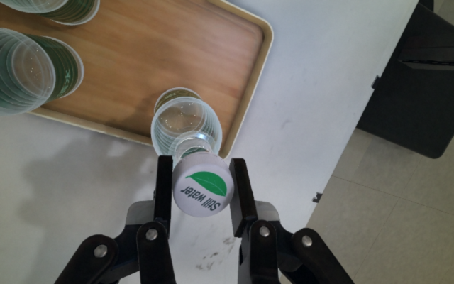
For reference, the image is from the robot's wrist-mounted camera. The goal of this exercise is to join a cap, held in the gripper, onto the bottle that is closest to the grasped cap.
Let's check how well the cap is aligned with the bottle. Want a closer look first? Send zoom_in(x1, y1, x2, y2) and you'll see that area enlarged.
zoom_in(150, 100, 250, 200)
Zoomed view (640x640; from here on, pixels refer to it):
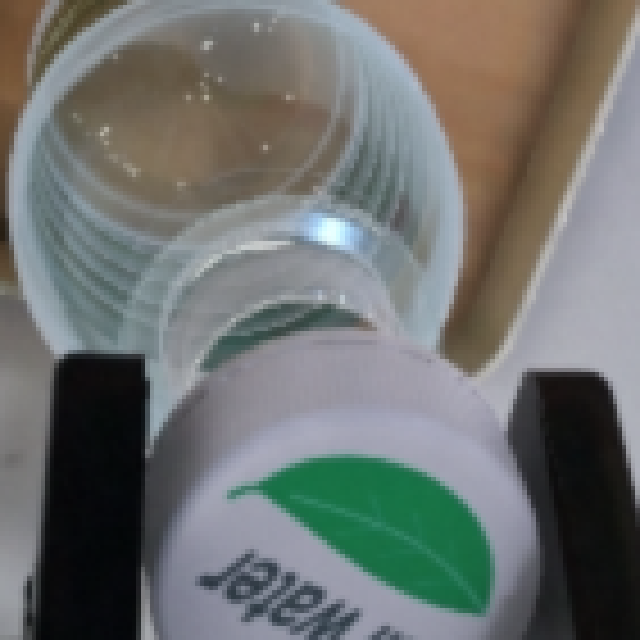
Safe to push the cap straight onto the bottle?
Not yet. Swing the cap's back end 2.2 deg to the right and 2.9 deg toward the viewer, pivoting on its leading end. Then guide it straight on.
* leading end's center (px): (329, 498)
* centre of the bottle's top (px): (301, 406)
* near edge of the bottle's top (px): (263, 291)
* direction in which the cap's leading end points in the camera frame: [-0.20, -0.35, 0.91]
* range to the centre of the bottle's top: 17.2 cm
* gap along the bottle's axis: 21.8 mm
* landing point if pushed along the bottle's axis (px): (300, 406)
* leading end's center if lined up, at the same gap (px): (330, 498)
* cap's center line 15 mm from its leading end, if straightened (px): (355, 577)
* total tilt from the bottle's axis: 3.7 deg
